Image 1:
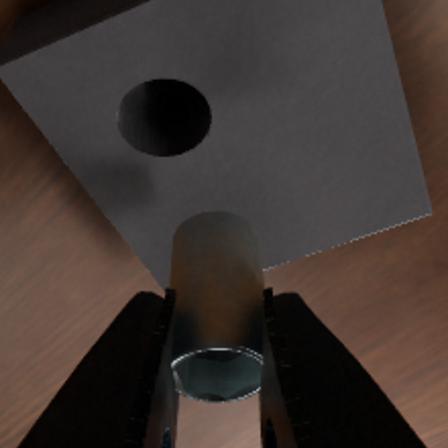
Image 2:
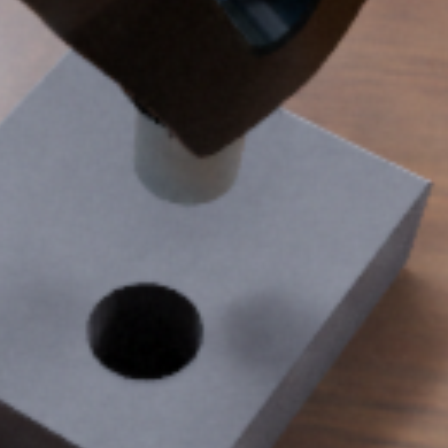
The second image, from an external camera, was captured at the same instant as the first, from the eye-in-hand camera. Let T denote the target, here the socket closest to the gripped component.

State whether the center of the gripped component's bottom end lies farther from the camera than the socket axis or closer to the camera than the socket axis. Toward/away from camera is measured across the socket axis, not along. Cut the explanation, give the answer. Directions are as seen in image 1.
Farther

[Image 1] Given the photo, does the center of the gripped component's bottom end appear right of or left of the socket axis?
Right

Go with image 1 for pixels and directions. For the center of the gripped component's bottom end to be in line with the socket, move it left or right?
Left

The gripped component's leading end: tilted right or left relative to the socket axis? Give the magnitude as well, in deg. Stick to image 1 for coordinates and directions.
Right, 4°

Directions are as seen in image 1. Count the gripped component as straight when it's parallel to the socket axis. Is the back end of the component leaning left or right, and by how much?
Left, 4°

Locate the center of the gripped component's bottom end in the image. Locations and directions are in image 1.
[216, 239]

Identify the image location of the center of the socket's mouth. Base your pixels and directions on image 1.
[164, 119]

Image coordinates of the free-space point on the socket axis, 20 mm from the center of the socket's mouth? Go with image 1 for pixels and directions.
[165, 208]

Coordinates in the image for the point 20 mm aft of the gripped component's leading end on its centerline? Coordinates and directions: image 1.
[218, 373]

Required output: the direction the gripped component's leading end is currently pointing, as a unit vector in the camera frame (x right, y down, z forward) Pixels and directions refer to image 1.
[-0.01, -0.59, 0.81]

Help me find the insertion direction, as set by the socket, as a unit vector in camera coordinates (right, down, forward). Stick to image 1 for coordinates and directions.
[-0.08, -0.57, 0.81]

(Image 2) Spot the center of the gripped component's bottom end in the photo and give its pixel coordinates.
[185, 164]

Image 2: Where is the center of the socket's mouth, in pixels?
[144, 330]

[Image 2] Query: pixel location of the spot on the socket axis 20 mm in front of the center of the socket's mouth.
[146, 218]

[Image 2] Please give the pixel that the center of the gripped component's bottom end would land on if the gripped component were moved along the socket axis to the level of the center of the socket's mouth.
[180, 259]

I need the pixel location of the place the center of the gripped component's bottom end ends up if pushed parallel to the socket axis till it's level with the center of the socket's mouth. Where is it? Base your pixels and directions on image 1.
[208, 166]
